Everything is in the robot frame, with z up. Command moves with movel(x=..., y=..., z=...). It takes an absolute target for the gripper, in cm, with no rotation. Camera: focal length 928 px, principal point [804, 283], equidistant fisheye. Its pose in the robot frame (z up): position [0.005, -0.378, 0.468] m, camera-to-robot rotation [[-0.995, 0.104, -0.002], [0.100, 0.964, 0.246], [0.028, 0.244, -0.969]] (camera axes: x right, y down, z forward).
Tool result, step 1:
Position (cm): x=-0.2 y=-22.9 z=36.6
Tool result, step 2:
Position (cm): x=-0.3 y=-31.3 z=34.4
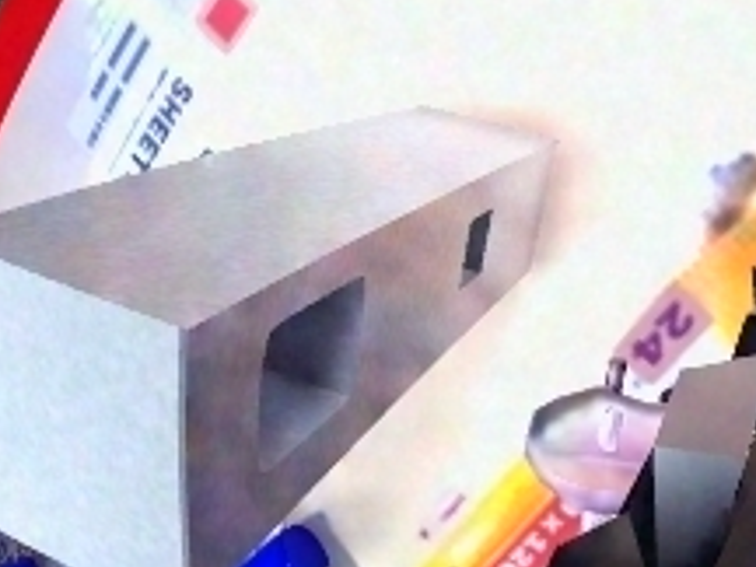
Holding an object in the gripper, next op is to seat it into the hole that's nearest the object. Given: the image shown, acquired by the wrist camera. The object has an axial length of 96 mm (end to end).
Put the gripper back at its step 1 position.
movel(x=-0.2, y=-22.9, z=36.6)
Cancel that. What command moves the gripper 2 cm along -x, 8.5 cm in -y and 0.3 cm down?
movel(x=-2.3, y=-39.8, z=34.1)
